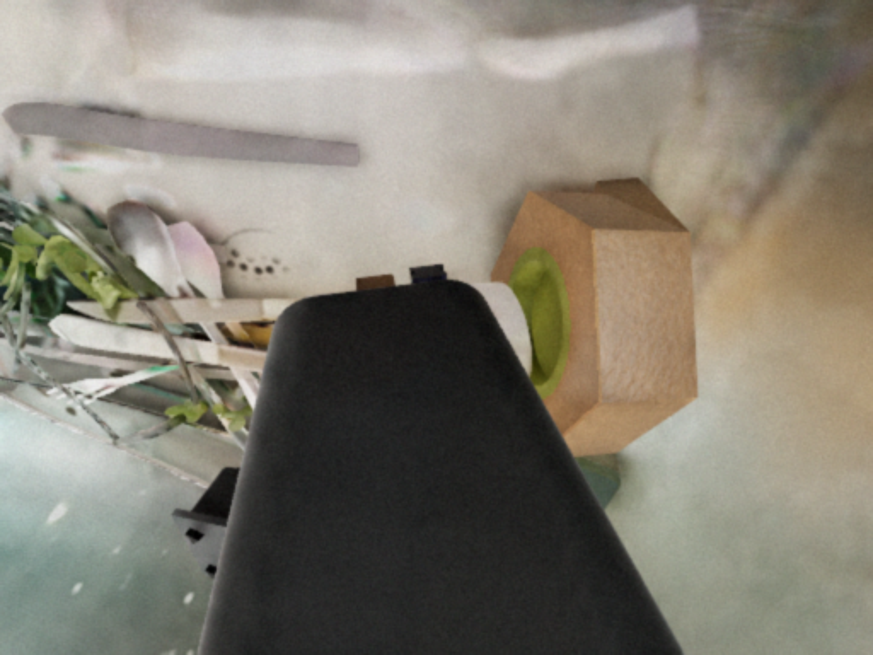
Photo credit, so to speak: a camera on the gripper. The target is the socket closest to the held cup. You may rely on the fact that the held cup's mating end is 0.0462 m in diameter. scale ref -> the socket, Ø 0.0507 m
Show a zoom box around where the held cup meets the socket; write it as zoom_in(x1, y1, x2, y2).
zoom_in(380, 190, 640, 450)
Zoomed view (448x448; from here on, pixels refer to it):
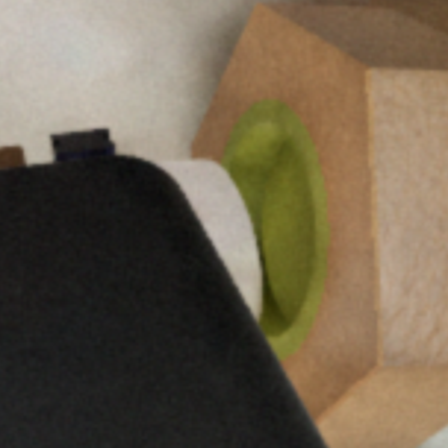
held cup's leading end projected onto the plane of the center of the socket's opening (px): (259, 249)
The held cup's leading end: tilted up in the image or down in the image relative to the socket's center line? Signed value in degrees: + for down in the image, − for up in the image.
-10
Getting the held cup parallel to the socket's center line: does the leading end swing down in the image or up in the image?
down
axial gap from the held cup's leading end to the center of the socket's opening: 9.1 mm
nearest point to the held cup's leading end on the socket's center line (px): (226, 231)
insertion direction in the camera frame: [0.97, -0.02, 0.24]
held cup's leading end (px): (223, 250)
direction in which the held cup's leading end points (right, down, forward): [0.96, -0.19, 0.21]
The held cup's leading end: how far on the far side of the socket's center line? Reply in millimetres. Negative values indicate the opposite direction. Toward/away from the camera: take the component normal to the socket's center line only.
+2.3
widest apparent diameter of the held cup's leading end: 187 px
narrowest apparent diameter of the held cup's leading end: 65 px
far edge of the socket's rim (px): (221, 232)
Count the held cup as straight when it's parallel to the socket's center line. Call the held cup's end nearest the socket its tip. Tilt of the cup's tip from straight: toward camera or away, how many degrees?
Toward, 2°
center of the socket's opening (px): (262, 230)
